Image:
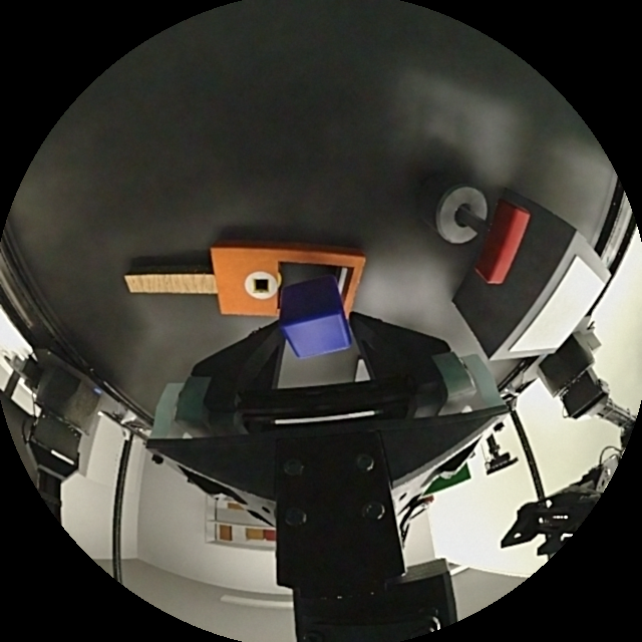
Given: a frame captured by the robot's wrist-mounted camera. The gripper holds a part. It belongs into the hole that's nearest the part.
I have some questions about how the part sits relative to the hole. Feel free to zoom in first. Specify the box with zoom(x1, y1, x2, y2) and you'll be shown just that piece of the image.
zoom(240, 210, 380, 350)
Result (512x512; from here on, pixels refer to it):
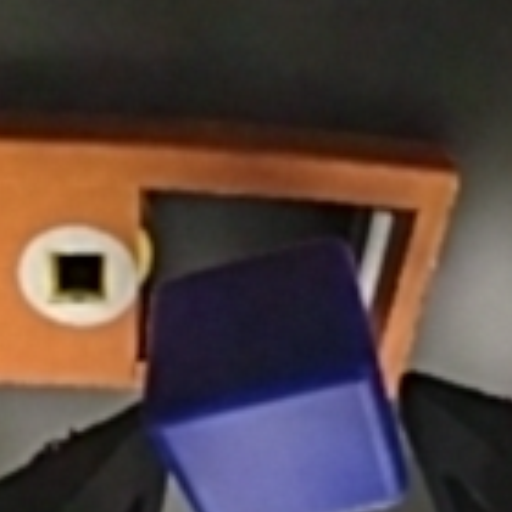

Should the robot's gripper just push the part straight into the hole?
No. Turn the part 22° clockwise, as seen from its tail end. Shift the part 6 mm toward the camera. Then guide it straight in.

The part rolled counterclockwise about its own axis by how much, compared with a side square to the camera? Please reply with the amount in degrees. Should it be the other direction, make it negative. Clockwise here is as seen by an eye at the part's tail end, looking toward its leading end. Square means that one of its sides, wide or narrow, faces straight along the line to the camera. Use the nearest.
+11

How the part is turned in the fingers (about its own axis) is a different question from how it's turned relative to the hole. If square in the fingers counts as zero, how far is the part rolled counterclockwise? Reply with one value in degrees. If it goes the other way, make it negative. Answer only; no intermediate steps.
+11
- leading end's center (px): (270, 324)
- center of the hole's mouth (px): (267, 287)
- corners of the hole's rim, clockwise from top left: (140, 187), (417, 209), (373, 372), (134, 360)
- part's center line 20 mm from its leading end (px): (276, 388)
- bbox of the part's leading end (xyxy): [151, 228, 376, 407]
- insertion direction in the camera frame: [-0.08, -0.70, 0.71]
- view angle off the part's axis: 38°
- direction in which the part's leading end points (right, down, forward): [-0.09, -0.69, 0.72]
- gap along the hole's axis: 5 mm
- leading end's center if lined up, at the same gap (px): (269, 302)
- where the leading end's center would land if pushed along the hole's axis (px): (268, 309)
